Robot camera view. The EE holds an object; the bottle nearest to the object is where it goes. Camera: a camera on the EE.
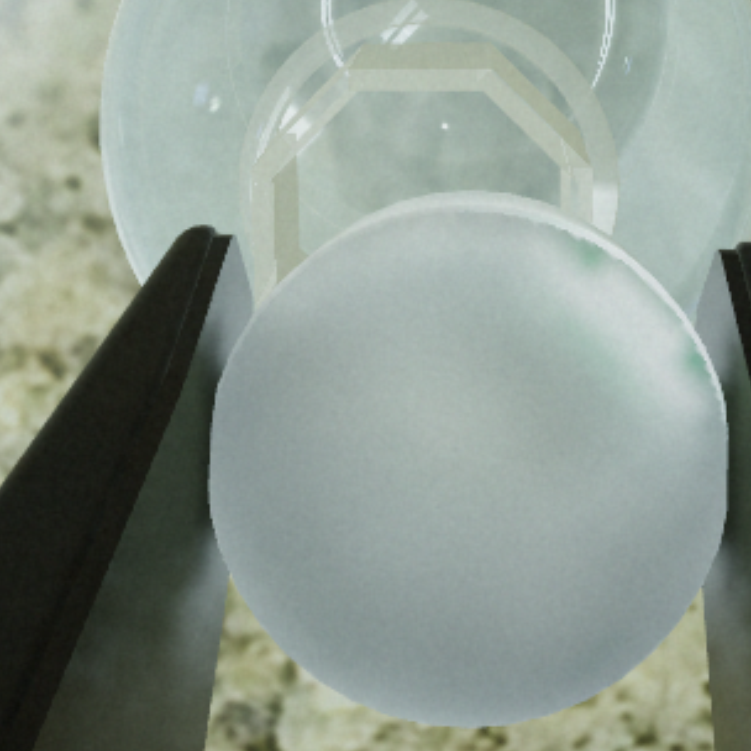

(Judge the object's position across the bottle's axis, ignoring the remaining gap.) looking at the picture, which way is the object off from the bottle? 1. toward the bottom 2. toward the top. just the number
1
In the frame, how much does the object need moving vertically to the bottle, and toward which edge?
10 mm, toward the top edge
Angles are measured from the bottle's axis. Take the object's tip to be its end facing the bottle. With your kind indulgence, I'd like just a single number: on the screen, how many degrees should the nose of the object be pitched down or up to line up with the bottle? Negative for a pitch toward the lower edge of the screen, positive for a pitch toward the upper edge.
+9°
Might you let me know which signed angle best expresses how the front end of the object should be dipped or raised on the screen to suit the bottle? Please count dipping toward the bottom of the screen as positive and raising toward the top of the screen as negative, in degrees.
-9°
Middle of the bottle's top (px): [422, 237]
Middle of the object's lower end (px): [472, 421]
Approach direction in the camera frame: [-0.02, -0.23, 0.97]
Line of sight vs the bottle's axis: 12 degrees
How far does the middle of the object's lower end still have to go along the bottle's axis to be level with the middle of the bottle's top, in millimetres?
Hard to tell when looking along the axis: probably 3 to 16 mm. A look from the side would help.
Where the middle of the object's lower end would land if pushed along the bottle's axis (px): [472, 392]
